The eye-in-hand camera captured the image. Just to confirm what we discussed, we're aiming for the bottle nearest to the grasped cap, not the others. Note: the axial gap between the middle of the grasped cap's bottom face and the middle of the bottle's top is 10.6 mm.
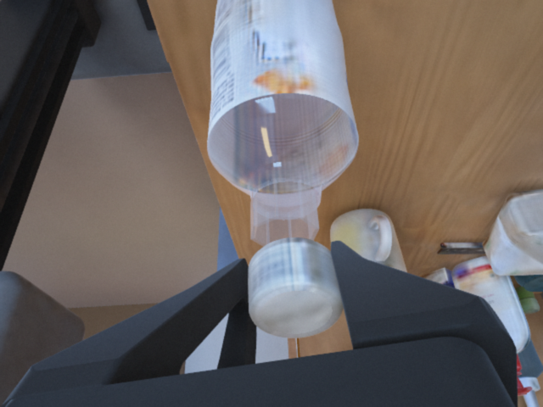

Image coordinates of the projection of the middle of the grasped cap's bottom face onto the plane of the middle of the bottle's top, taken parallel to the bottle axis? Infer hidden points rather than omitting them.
(290, 237)

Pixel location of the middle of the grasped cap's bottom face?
(292, 265)

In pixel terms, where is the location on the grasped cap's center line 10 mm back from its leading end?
(294, 288)

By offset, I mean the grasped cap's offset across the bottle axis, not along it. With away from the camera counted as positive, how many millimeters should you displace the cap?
-3 mm

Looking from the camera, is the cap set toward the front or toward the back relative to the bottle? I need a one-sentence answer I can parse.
It is set toward the back.

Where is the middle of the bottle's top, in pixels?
(284, 234)

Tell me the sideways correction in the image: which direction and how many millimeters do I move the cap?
Left, 2 mm

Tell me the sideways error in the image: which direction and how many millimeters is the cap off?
Right, 2 mm

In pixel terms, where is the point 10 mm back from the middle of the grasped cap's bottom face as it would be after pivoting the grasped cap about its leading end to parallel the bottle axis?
(293, 293)

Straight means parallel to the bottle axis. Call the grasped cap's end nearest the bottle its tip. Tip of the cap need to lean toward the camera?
Yes

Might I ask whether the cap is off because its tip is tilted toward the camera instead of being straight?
No

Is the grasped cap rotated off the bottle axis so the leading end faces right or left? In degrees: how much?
1 deg left

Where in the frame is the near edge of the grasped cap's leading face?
(290, 236)

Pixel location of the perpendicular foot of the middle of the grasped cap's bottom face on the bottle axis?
(286, 262)

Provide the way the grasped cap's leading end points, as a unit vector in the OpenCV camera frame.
[-0.03, -0.63, 0.77]

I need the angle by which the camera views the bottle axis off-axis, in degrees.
61
